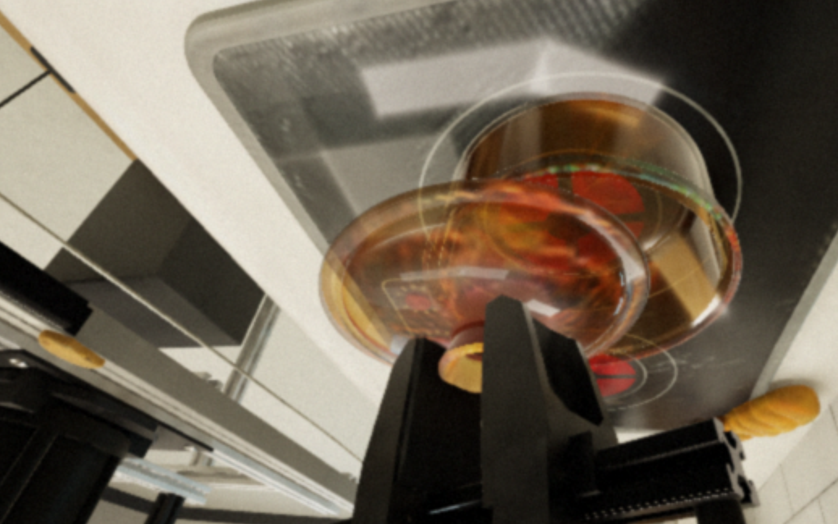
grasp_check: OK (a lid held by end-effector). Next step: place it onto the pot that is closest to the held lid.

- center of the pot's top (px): [572, 288]
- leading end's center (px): [484, 304]
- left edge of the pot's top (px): [428, 279]
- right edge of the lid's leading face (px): [643, 298]
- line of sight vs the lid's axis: 54°
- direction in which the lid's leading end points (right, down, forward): [-0.01, -0.83, 0.56]
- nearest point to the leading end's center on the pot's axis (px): [571, 329]
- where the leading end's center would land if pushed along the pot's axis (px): [490, 262]
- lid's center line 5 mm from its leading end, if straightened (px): [482, 320]
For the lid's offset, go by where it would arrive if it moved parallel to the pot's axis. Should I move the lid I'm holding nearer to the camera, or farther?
I should move it farther.
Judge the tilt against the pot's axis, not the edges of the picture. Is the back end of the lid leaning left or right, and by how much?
Right, 7°
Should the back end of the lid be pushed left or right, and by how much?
Left, 7°
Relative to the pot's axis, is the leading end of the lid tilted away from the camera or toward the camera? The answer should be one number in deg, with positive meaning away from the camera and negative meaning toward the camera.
-1
